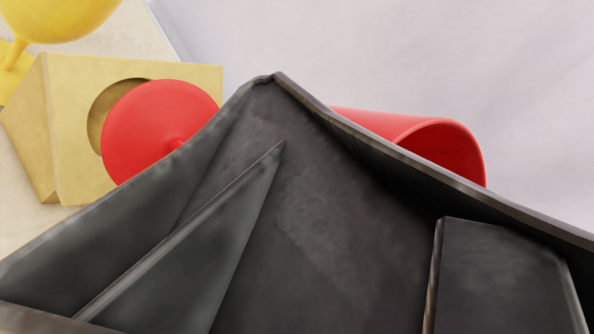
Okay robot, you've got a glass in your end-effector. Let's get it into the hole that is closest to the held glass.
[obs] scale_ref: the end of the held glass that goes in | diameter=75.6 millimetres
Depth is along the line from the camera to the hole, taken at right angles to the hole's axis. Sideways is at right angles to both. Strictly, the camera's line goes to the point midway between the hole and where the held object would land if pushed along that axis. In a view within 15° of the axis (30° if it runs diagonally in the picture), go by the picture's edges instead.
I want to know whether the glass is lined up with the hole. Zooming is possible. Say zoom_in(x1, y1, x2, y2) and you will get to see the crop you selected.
zoom_in(0, 0, 310, 310)
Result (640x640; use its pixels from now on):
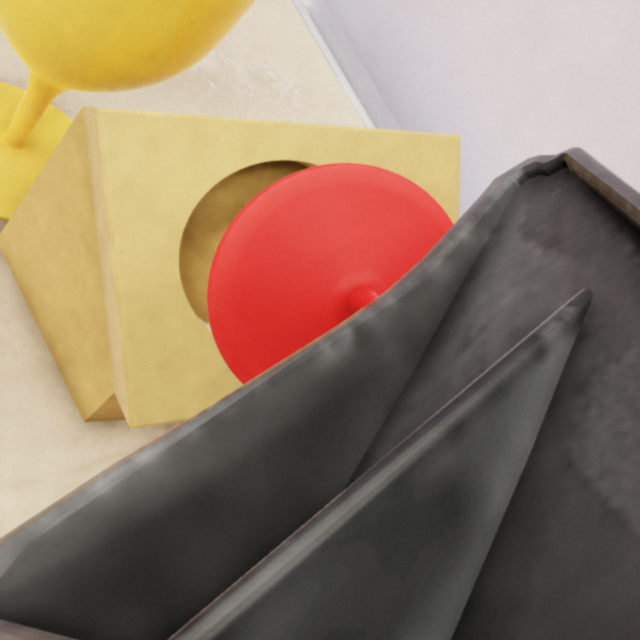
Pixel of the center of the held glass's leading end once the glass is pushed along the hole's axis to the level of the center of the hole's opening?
[269, 251]
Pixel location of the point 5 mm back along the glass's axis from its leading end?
[356, 299]
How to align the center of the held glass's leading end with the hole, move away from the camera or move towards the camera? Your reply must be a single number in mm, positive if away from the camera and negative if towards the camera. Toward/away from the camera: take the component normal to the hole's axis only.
+9.8
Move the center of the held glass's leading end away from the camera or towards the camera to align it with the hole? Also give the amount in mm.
away, 9.8 mm
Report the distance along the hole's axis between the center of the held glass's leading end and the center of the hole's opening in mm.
82.7 mm
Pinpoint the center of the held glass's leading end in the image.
[349, 295]
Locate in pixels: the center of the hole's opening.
[294, 263]
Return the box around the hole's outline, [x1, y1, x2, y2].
[179, 160, 390, 359]
